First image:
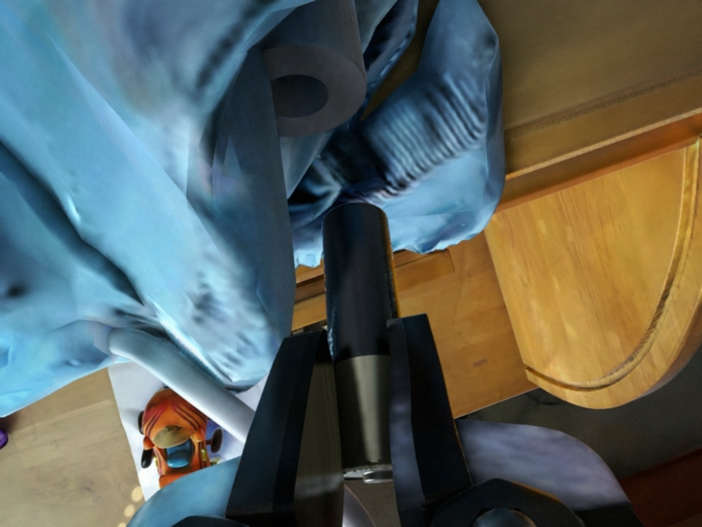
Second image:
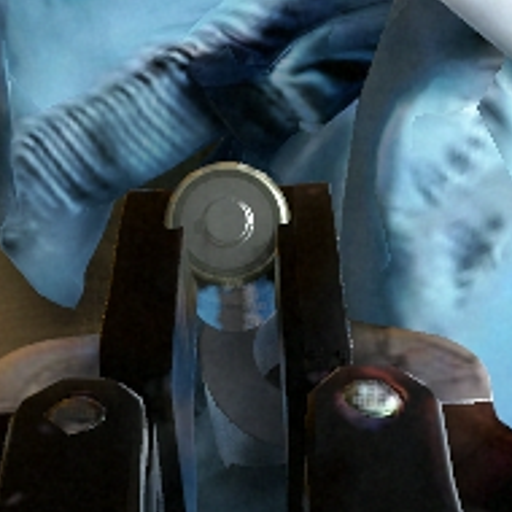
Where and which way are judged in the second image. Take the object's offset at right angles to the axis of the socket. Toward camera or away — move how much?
1.1 mm away from the camera.

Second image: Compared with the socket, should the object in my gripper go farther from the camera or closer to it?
It should go farther from the camera.

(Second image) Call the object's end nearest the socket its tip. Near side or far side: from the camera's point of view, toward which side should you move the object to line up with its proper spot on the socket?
Far side

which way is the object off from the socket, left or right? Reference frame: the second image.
left

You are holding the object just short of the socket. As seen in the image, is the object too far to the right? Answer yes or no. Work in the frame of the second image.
No

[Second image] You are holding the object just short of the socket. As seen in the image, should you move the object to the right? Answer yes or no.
Yes

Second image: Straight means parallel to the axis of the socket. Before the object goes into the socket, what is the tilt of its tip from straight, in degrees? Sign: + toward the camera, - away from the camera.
-14°

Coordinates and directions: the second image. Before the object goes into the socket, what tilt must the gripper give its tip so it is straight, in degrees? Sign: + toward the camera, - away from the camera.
+14°
